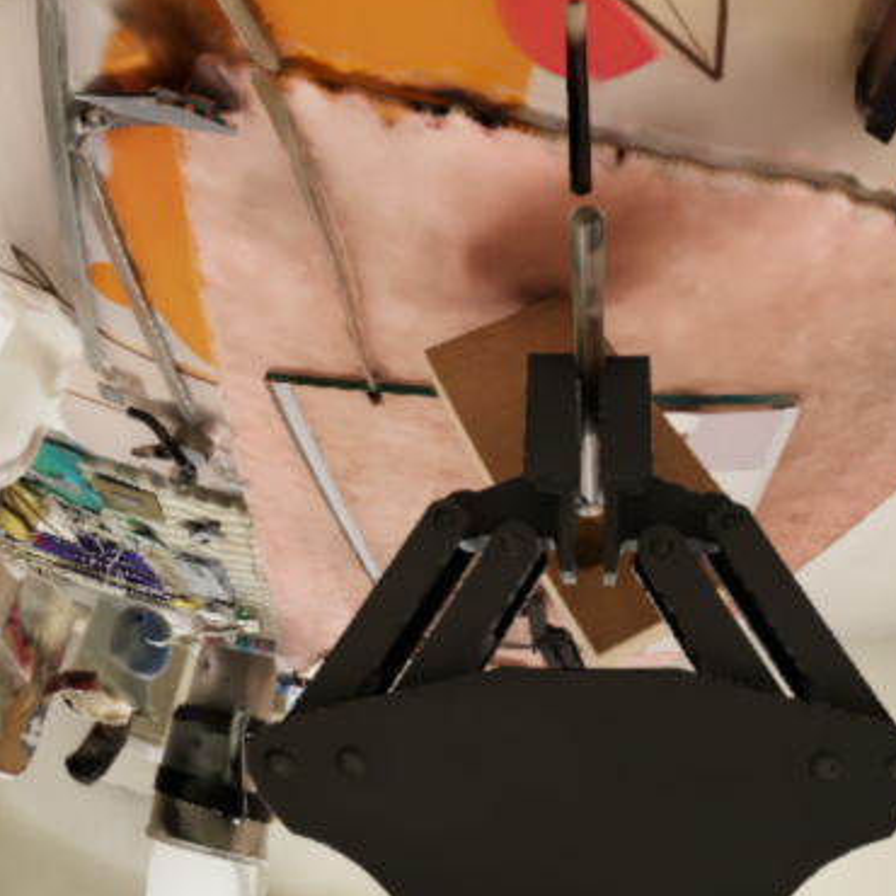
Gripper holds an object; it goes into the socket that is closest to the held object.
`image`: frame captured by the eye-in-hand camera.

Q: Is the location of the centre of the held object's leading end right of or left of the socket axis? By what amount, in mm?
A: 2 mm right

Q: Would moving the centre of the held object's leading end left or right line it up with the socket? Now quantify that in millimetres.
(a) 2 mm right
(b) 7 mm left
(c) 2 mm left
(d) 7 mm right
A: c

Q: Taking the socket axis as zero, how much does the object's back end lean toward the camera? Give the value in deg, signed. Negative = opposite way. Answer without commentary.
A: -2

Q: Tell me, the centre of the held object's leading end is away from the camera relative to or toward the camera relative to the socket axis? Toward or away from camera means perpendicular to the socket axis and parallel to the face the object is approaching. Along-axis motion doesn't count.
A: toward

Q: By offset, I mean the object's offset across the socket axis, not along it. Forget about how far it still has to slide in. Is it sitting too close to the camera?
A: Yes

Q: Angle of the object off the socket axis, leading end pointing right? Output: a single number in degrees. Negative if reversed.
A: 0

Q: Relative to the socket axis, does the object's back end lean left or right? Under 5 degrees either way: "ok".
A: ok
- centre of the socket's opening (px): (582, 543)
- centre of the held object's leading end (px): (590, 499)
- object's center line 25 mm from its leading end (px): (588, 433)
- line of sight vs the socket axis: 23 degrees
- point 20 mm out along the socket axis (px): (580, 507)
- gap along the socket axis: 29 mm
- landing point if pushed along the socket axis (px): (593, 552)
